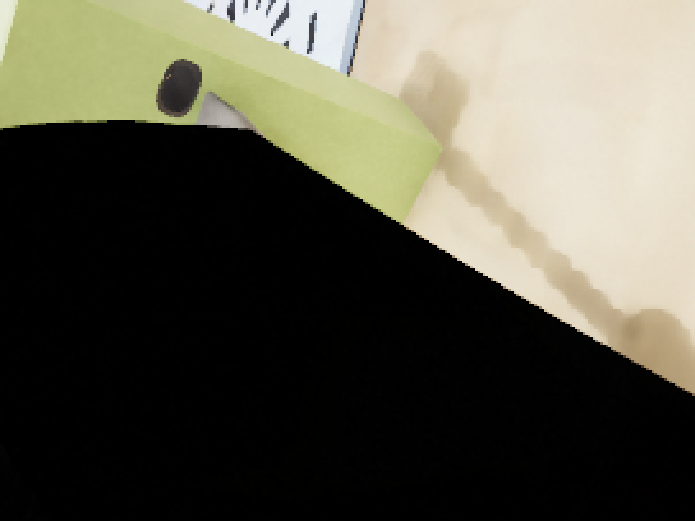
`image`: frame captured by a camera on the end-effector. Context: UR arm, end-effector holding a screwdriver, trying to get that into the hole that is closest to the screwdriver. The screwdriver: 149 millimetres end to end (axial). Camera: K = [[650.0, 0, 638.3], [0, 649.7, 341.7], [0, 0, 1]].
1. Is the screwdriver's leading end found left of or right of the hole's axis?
Right
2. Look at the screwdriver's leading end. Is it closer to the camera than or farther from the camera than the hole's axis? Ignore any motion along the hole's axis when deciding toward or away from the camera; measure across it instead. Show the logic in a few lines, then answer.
Leading end at (203, 108), hole at (179, 89)
Gap along the axis ≈ 0.3 mm
Pushed straight in, it lands at (203, 107)
Its miss has a component of 24.1 px farther from the camera
Scale that way ≈ 5.57 px/mm
Offset = 24.1 / 5.57 = 4.3 mm
Answer: Farther
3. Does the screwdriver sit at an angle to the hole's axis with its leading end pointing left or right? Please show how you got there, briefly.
Leading end at (203, 108)
10 mm back along its center line: (230, 131)
If it were straight, that would be at (215, 132)
The difference has a component of 14.3 px right
At about 6.0 px/mm, that's 14.3 / 6.0 = 2.4 mm
Its tail end leans asin(2.4 / 10) = 14° that way, so its leading end points left
Answer: Left
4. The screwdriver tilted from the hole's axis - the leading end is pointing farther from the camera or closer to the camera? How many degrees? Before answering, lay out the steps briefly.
Leading end at (203, 108)
10 mm back along its center line: (230, 131)
If it were straight, that would be at (215, 132)
The difference has a component of 4.2 px farther from the camera
At about 5.41 px/mm, that's 4.2 / 5.41 = 0.8 mm
Its tail end leans asin(0.8 / 10) = 5° that way, so its leading end points closer to the camera
Answer: Closer, 5 deg
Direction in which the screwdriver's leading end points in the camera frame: [-0.75, -0.56, 0.35]
